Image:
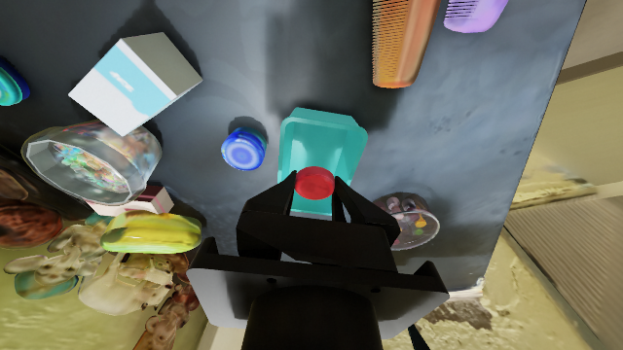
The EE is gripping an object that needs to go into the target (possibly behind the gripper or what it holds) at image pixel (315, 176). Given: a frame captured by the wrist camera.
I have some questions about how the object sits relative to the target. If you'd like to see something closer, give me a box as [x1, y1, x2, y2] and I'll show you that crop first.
[230, 70, 420, 260]
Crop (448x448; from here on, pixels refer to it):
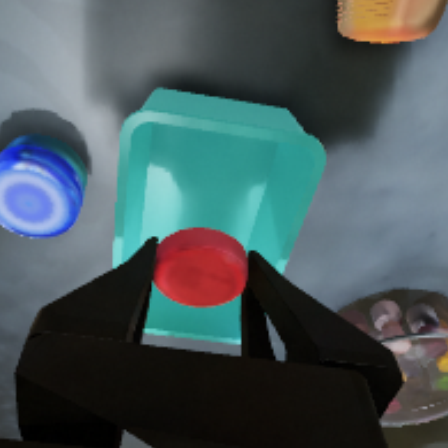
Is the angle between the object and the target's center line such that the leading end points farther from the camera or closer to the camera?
closer
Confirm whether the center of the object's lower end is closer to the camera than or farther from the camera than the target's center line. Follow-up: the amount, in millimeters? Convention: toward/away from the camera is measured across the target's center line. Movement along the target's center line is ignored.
closer, 1 mm
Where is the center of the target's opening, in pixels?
[201, 251]
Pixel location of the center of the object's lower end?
[200, 259]
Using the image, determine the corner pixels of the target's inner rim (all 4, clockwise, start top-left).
[131, 118], [321, 148], [247, 340], [117, 324]
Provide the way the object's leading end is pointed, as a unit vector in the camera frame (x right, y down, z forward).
[0.06, -0.73, 0.68]
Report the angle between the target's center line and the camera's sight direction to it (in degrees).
41°
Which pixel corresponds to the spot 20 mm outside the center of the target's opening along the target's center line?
[200, 288]
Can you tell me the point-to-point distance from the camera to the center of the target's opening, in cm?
17.7 cm
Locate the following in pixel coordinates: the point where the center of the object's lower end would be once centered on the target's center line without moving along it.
[201, 261]
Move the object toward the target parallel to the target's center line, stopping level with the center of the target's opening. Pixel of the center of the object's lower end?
[201, 250]
